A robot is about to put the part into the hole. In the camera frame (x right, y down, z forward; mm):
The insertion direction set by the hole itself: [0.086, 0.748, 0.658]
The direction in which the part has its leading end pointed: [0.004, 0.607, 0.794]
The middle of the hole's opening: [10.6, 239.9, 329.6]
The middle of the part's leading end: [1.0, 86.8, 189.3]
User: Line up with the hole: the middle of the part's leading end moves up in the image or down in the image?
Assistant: Up

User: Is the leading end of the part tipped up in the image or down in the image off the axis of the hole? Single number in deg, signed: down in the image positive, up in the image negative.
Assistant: -11

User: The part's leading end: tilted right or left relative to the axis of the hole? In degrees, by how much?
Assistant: Left, 5°

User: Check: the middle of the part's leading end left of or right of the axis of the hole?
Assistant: Right
